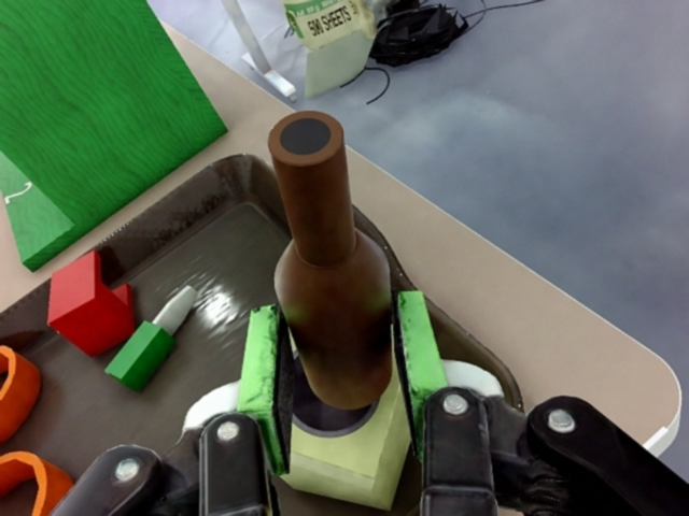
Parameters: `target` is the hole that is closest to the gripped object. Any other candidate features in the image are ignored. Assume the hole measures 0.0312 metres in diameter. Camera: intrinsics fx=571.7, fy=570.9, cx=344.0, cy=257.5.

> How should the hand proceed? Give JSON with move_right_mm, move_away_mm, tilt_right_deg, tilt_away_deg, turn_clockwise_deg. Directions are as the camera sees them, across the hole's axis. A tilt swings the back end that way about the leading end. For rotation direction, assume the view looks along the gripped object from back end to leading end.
{"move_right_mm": -6.6, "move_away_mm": -1.6, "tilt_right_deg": 5, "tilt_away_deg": -4, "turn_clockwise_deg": 0}
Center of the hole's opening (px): (330, 385)
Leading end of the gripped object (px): (349, 367)
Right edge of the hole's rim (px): (375, 383)
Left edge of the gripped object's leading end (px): (306, 370)
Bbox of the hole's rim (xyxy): [284, 342, 375, 431]
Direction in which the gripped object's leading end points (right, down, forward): [0.08, 0.55, 0.83]
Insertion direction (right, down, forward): [0.00, 0.49, 0.87]
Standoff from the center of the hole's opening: 0.0131 m
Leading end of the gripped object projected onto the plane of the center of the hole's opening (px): (349, 379)
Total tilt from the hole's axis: 6°
